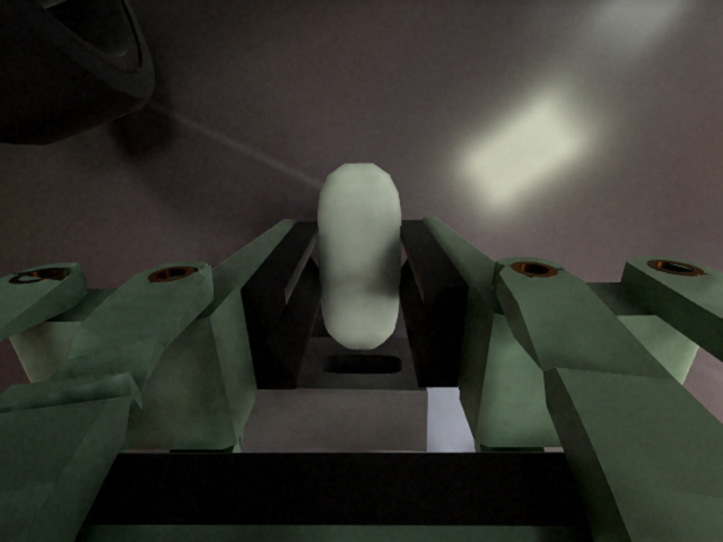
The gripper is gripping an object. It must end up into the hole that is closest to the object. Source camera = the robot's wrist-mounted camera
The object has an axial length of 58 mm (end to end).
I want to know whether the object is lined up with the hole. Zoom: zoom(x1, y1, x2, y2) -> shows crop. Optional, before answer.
zoom(190, 80, 520, 410)
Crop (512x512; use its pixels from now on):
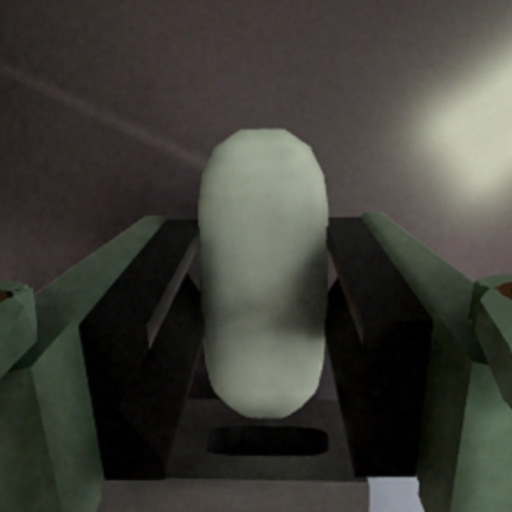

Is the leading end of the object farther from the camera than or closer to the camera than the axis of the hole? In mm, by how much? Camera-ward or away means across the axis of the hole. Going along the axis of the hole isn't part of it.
5.2 mm farther

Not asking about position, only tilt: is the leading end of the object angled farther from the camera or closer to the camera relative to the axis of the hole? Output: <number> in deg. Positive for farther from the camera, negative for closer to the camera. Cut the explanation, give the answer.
6

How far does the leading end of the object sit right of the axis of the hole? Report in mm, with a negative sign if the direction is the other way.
-0.1

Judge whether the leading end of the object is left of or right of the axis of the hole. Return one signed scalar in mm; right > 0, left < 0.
-0.1

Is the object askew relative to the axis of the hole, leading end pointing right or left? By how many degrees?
0°

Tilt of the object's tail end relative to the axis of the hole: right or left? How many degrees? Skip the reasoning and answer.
0°

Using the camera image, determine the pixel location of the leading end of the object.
(265, 414)

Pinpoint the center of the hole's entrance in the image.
(266, 440)

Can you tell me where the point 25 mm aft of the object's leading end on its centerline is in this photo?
(264, 302)

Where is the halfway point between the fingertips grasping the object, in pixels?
(264, 271)

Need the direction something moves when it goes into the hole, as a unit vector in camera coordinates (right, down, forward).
[0.02, 0.98, 0.18]

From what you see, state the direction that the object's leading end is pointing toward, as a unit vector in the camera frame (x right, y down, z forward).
[0.01, 0.96, 0.28]

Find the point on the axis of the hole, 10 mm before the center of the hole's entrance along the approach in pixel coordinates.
(265, 394)

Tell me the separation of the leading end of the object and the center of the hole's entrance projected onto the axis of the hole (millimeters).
3.4

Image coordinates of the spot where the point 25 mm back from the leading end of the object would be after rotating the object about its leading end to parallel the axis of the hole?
(263, 299)

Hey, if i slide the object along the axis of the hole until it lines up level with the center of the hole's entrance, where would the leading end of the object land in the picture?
(265, 429)
